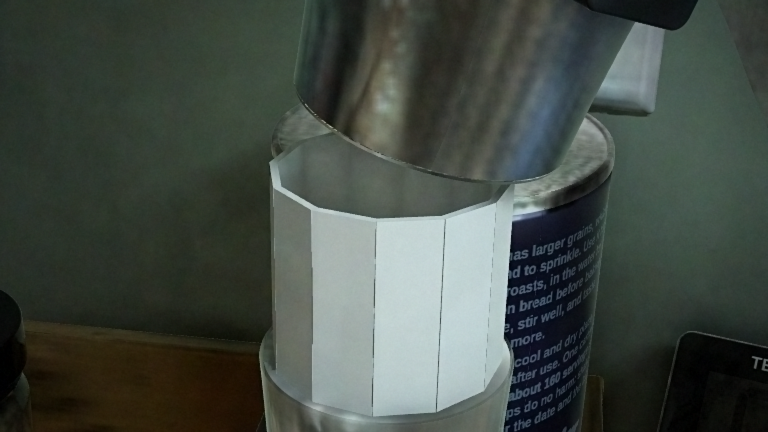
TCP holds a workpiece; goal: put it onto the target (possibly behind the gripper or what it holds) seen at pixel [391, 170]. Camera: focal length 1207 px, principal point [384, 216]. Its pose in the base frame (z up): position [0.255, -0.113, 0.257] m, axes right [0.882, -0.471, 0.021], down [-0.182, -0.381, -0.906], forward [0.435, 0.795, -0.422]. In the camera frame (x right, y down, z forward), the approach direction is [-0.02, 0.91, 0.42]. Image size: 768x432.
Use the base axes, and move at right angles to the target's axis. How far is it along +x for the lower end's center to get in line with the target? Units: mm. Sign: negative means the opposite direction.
-5.8

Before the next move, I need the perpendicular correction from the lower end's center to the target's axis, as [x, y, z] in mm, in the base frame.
[-5.8, 2.6, 0.0]

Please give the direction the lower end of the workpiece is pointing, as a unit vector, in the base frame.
[-0.19, 0.16, -0.97]

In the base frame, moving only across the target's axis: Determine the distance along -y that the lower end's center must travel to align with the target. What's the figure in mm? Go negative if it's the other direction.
-2.6

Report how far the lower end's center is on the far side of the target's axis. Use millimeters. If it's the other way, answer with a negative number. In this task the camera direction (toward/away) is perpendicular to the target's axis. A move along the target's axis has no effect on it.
0.7

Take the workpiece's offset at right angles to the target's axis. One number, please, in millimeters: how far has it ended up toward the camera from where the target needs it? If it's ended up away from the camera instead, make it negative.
-0.7 mm

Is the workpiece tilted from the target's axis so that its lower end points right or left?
Left

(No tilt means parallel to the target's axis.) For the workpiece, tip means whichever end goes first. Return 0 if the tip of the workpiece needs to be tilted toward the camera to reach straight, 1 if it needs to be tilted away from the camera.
0

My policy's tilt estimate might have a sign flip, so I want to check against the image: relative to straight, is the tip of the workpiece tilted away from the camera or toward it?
The tip is tilted away from the camera.
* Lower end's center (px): [429, 113]
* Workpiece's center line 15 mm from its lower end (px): [455, 33]
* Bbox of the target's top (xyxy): [269, 126, 513, 222]
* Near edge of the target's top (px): [387, 222]
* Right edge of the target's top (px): [514, 173]
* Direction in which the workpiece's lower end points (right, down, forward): [-0.26, 0.85, 0.45]
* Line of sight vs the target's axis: 67 degrees
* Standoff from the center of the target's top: 10.4 mm
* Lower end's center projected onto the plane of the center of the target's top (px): [427, 169]
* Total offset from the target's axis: 6.4 mm
